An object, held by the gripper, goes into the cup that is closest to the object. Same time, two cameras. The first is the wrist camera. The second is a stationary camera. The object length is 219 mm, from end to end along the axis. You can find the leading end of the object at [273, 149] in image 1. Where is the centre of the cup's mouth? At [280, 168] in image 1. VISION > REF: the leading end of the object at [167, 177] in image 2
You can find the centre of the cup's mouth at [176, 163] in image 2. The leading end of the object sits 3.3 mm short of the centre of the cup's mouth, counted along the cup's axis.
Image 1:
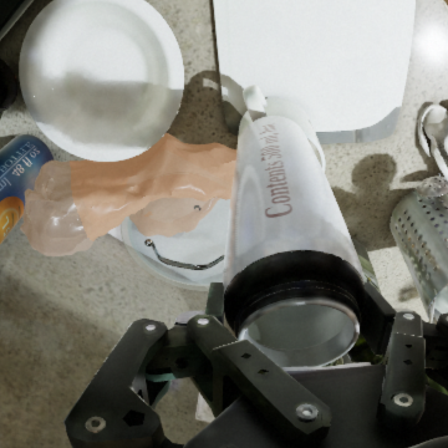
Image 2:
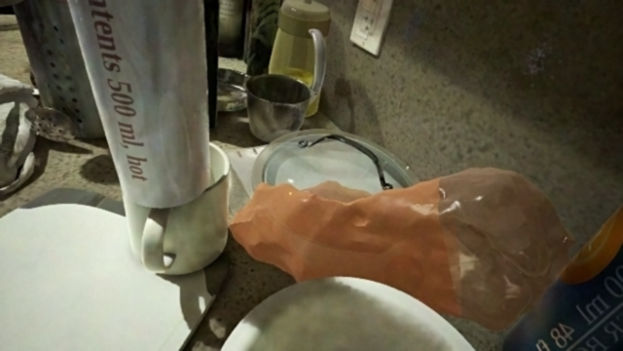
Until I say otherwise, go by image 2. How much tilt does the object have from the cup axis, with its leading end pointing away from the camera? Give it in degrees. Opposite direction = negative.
+3

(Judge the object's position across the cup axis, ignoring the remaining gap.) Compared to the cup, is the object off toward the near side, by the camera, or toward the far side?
Toward the near side, 24 mm.

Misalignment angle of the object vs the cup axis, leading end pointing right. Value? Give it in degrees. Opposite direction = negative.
+3

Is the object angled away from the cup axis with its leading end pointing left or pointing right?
Right
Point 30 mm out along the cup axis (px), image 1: [283, 184]
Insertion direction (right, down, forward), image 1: [0.05, -0.59, 0.80]
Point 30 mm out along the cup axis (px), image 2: [174, 135]
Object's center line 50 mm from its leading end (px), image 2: [159, 127]
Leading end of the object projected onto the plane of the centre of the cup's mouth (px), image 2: [167, 180]
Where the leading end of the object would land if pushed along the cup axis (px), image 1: [273, 148]

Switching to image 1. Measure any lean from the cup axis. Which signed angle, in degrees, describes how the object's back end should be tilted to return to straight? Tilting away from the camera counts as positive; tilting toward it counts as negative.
+4°

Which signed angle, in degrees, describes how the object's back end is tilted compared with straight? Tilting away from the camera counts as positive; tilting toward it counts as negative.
-4°

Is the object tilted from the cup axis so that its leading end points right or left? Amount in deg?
Left, 1°

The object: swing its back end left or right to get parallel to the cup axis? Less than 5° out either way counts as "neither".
neither
